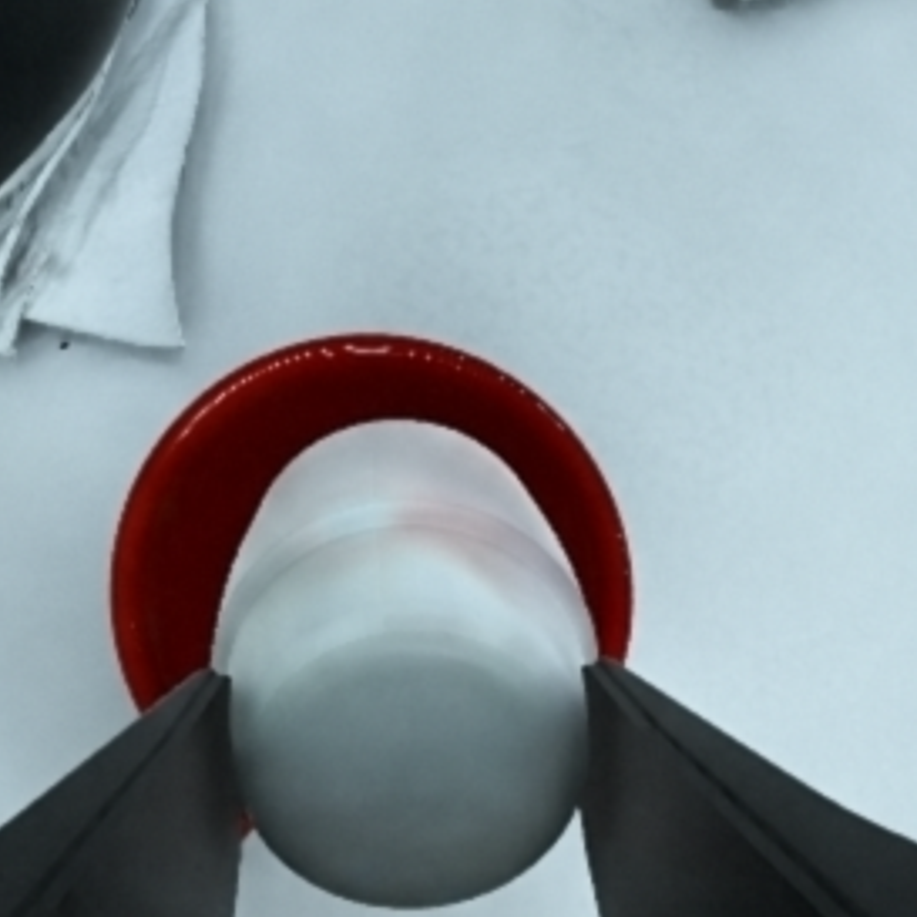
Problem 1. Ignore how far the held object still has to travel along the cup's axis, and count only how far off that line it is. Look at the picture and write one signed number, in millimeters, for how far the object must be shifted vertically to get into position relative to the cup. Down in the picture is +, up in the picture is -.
+1 mm
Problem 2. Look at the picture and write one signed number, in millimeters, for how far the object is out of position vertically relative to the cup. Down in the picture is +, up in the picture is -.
-1 mm
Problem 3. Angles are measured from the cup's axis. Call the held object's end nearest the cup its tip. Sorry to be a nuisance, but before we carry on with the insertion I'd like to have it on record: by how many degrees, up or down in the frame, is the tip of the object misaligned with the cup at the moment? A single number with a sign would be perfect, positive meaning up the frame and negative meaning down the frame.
+27°
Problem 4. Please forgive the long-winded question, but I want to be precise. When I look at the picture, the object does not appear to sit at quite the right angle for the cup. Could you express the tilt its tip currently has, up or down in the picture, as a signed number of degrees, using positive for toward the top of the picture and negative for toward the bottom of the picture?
+27°
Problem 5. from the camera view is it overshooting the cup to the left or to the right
to the right
